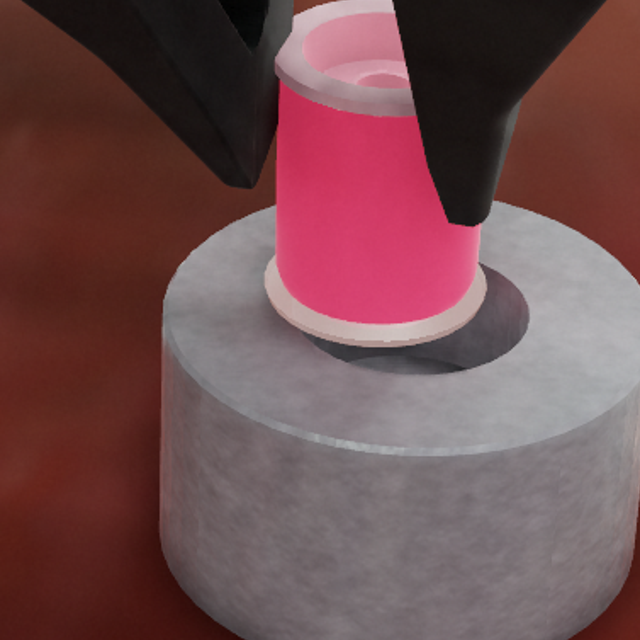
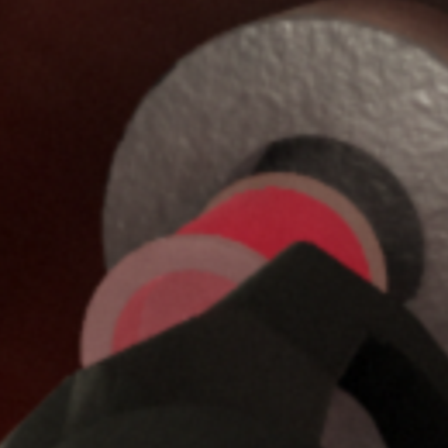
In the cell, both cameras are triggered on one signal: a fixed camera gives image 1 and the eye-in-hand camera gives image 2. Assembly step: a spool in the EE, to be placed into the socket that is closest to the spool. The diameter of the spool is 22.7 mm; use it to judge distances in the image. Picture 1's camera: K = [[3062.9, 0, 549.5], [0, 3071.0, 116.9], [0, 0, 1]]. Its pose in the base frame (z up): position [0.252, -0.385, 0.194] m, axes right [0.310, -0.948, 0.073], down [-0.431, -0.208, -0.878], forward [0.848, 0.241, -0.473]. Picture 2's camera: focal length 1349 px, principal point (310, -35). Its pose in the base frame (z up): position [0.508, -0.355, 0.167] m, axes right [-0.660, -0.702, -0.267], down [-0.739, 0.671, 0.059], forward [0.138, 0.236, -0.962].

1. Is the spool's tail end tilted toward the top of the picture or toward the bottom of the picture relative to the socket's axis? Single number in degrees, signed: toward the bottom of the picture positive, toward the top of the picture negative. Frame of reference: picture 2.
0
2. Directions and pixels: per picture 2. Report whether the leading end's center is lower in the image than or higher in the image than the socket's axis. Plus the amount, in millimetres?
lower, 2.9 mm
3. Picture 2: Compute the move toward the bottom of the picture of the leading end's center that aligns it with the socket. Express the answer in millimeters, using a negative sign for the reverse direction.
-2.9
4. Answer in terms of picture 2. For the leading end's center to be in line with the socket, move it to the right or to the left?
right
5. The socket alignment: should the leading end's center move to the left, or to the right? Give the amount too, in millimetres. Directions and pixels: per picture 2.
right, 2.7 mm
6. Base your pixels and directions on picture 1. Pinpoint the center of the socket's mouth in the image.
(411, 309)
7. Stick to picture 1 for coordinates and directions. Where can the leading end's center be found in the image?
(375, 288)
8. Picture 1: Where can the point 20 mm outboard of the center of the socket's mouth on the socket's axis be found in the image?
(421, 138)
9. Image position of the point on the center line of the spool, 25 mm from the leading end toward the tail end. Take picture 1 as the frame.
(385, 72)
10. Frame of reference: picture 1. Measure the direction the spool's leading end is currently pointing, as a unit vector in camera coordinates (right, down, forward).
[-0.07, 0.88, 0.47]
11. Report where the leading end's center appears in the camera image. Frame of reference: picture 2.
(286, 274)
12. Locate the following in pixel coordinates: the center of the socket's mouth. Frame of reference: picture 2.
(314, 246)
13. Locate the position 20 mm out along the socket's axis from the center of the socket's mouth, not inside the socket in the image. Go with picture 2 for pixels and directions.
(258, 301)
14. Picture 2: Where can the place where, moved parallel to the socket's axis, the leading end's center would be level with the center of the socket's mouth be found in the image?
(290, 270)
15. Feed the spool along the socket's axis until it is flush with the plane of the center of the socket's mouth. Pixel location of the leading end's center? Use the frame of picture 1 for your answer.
(374, 302)
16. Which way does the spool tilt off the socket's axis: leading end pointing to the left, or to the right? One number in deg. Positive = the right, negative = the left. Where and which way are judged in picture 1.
0
